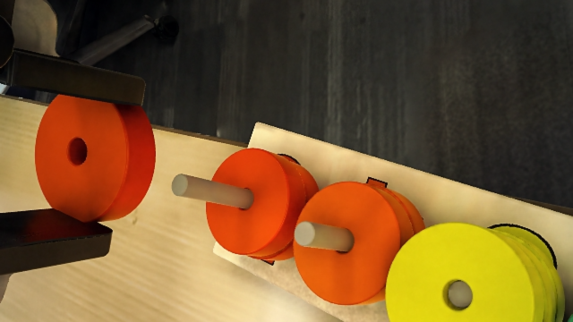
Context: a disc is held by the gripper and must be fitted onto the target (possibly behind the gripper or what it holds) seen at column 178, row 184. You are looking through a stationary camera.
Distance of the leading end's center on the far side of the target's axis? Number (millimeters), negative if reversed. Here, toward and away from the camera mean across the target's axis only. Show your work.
Leading end at [107, 154], target at [178, 184]
Gap along the axis ≈ 20.4 mm
Pushed straight on, it lands at [162, 167]
Its miss has a component of 19.6 px away from the camera
Scale that way ≈ 2.25 px/mm
Offset = 19.6 / 2.25 = 8.7 mm
Answer: 8.7

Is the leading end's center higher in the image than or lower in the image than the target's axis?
Higher

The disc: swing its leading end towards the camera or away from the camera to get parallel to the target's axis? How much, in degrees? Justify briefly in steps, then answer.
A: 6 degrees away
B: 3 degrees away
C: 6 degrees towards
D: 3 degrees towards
If it were straight, the disc would be seen about 54° from end-on
It's seen about 48° from end-on
Its rear end leans 54 - 48 = 6° towards the camera, so its leading end points away from the camera
Answer: C

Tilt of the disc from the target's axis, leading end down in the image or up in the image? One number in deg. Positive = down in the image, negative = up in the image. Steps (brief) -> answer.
Leading end at [107, 154]
10 mm back along its center line: [78, 154]
If it were straight, that would be at [77, 147]
The difference has a component of 6.1 px down in the image
At about 3.77 px/mm, that's 6.1 / 3.77 = 1.6 mm
Its rear end leans asin(1.6 / 10) = 9° that way, so its leading end points up in the image
Answer: -9

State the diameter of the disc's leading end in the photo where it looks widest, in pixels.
131

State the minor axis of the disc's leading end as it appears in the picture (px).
92

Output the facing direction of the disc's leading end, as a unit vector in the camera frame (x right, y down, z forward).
[0.51, 0.01, 0.86]
